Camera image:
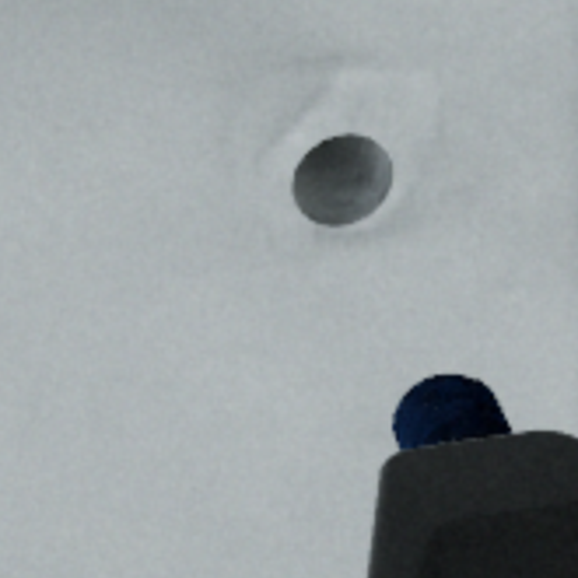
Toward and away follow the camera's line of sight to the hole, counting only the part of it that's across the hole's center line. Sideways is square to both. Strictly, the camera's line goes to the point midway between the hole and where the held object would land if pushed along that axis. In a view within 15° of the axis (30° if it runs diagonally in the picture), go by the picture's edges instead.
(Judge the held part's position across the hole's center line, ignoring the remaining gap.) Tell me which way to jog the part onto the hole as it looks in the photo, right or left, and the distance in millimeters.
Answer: Right, 1 millimeter

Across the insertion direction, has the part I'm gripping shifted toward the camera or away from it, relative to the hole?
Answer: It has shifted toward the camera.

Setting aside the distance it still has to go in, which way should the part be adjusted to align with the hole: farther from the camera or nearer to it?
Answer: Farther

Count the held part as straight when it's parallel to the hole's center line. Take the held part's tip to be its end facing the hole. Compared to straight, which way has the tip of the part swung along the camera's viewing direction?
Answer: Away from the camera

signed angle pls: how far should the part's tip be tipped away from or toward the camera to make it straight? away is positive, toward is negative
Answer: -9°

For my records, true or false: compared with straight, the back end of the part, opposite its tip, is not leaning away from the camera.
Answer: True
